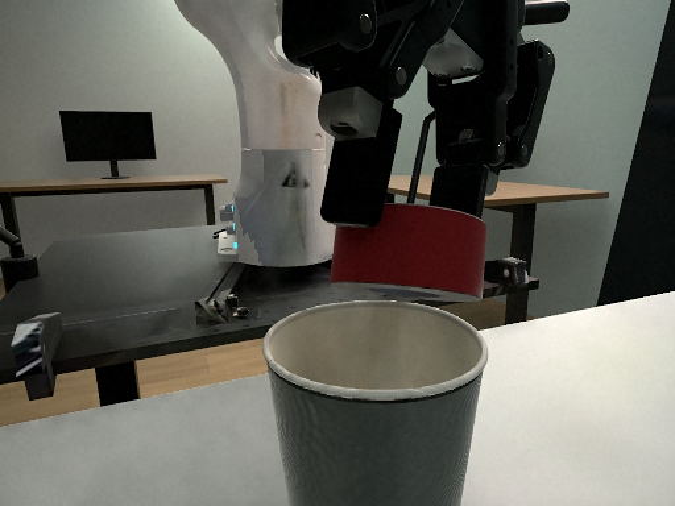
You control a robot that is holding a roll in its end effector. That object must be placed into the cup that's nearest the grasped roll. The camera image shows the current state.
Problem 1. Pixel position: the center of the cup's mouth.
[373, 337]
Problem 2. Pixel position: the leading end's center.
[404, 293]
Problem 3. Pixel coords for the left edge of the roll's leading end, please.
[329, 285]
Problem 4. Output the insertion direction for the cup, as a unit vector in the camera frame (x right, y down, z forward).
[0.01, 0.97, 0.23]
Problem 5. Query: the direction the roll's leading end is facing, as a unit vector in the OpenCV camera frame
[-0.11, 0.98, -0.15]
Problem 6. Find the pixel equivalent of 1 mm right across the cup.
2.5
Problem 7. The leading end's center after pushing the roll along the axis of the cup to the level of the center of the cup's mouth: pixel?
[403, 356]
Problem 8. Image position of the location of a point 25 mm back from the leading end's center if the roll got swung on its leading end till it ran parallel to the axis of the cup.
[406, 222]
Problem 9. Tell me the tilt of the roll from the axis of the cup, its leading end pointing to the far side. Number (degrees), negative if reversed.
-23
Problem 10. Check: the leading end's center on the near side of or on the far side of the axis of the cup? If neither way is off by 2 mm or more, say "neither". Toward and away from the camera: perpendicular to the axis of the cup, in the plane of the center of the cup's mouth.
near side
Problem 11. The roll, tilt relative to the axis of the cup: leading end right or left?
left
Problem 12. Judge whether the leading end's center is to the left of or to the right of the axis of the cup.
right
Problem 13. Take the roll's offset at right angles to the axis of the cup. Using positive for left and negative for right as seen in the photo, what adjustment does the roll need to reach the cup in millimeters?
+11.3 mm
